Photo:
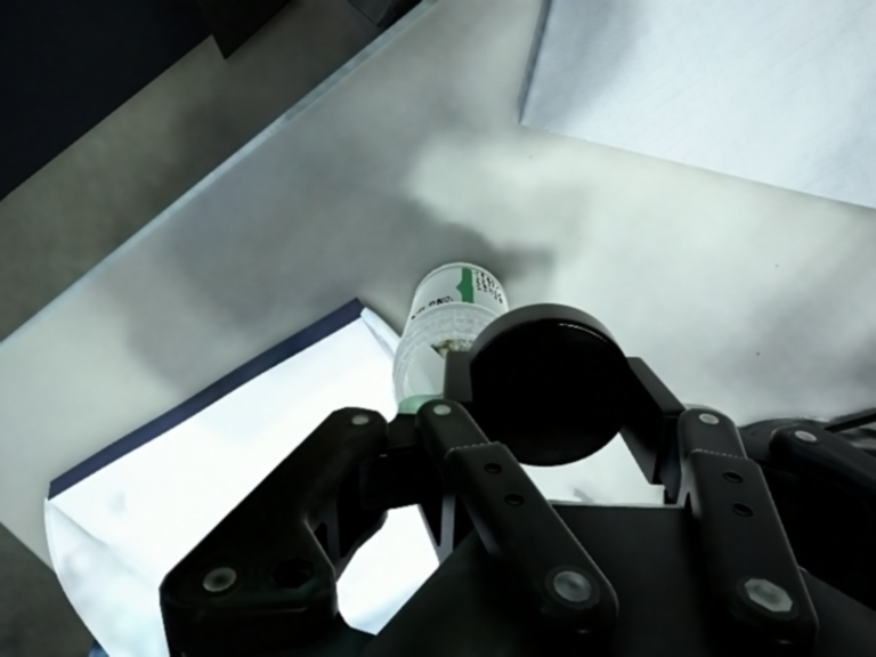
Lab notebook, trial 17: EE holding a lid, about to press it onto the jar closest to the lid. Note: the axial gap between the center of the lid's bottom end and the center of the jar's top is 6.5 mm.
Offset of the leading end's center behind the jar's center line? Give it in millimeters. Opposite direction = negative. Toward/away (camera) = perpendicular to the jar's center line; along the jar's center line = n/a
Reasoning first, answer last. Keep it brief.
Leading end at (542, 377), jar at (458, 391)
Gap along the axis ≈ 6.5 mm
Pushed straight on, it lands at (539, 369)
Its miss has a component of 10.5 px toward the viewer
Scale that way ≈ 2.78 px/mm
Offset = 10.5 / 2.78 = 3.8 mm
So: -3.8
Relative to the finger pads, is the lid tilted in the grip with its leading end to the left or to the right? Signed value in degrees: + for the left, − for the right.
-2
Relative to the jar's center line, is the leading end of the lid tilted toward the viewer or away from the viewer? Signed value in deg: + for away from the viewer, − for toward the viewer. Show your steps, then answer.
Leading end at (542, 377)
10 mm back along its center line: (546, 393)
If it were straight, that would be at (547, 391)
The difference has a component of 2.1 px away from the viewer
At about 3.06 px/mm, that's 2.1 / 3.06 = 0.7 mm
Its back end leans asin(0.7 / 10) = 4° that way, so its leading end points toward the viewer
So: -4
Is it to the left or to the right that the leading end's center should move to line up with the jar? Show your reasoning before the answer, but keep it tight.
Leading end at (542, 377), jar at (458, 391)
Gap along the axis ≈ 6.5 mm
Pushed straight on, it lands at (539, 369)
Its miss has a component of 83.7 px to the right
Scale that way ≈ 3.05 px/mm
Offset = 83.7 / 3.05 = 27.4 mm
So: left
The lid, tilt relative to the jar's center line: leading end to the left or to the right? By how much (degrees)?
right, 1°
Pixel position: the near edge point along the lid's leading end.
(533, 303)
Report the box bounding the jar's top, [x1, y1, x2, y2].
[394, 330, 522, 448]
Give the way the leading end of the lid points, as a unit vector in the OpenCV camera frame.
[0.06, -0.38, 0.92]
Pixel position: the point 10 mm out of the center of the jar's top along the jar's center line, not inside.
(457, 405)
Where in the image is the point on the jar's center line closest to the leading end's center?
(457, 400)
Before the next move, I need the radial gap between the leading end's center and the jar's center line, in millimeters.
27.7 mm
